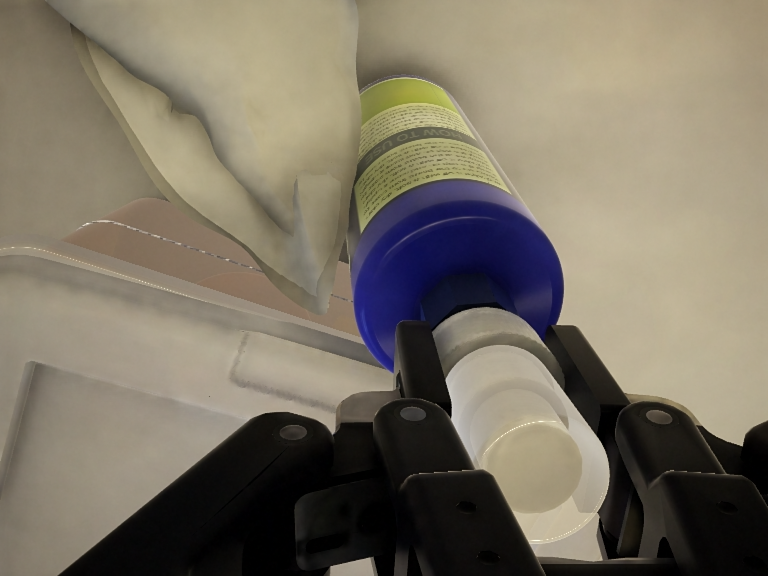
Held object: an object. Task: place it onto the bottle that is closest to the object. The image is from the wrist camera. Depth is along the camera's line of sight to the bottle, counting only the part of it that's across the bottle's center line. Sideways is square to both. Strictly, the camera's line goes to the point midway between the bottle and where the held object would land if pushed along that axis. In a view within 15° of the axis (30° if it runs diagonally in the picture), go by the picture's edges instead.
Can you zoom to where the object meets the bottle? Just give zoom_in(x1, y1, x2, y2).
zoom_in(310, 176, 710, 576)
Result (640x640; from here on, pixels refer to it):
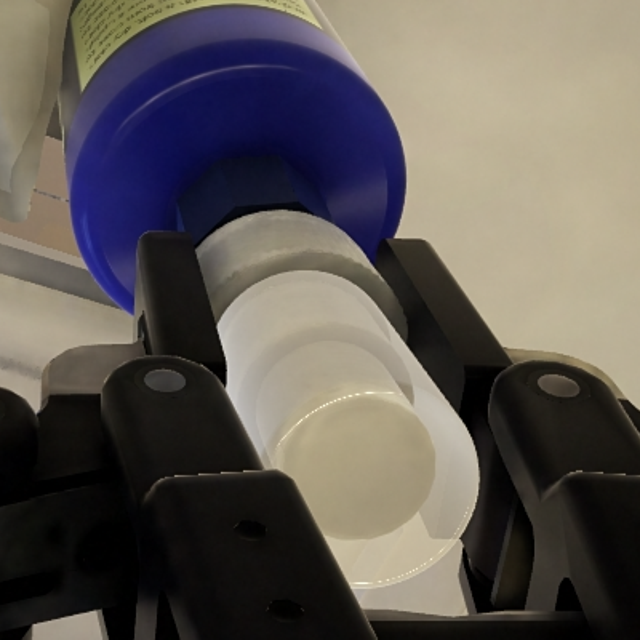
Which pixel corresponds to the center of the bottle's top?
(266, 271)
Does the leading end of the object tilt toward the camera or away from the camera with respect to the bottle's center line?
away
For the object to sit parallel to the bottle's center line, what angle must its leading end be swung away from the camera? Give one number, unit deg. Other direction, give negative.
-12.9
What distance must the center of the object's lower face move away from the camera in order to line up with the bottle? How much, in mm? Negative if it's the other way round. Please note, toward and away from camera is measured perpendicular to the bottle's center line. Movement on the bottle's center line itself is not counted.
-3.2
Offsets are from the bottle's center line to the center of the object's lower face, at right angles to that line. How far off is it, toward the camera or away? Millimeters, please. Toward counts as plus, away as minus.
-3.2 mm
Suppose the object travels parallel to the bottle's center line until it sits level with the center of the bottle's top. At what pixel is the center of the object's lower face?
(268, 291)
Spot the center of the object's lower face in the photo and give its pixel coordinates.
(275, 310)
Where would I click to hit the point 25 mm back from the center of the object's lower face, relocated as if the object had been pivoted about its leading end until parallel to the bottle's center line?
(317, 426)
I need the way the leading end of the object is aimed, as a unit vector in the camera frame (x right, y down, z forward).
[-0.06, -0.24, 0.97]
